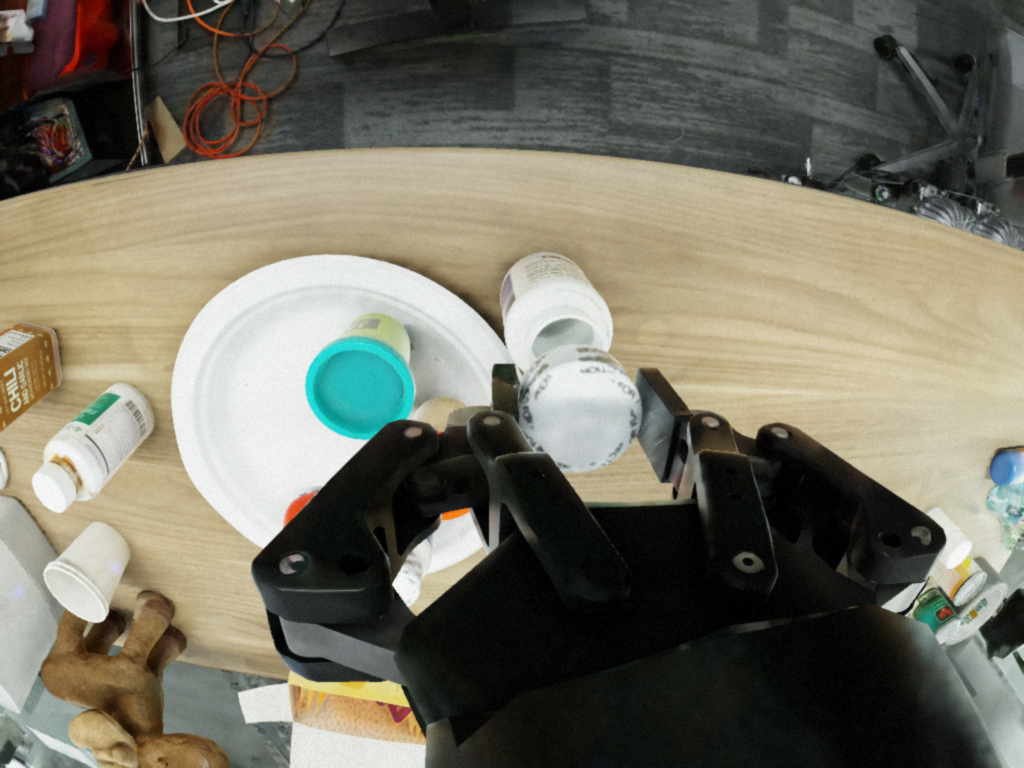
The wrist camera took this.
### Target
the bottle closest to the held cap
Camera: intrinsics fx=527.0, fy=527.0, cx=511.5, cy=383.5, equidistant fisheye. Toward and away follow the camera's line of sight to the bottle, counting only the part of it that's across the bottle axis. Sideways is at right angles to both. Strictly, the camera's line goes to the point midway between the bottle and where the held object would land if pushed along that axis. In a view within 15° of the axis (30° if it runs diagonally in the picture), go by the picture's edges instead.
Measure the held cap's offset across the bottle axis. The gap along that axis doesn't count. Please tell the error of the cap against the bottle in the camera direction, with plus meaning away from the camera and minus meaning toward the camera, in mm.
+1.6 mm
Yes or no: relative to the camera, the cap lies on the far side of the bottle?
Yes
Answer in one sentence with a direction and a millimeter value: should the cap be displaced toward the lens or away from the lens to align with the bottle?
It should be displaced 1.6 mm toward the lens.
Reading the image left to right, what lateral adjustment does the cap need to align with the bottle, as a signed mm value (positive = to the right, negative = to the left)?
+3.6 mm
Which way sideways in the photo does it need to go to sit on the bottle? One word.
right
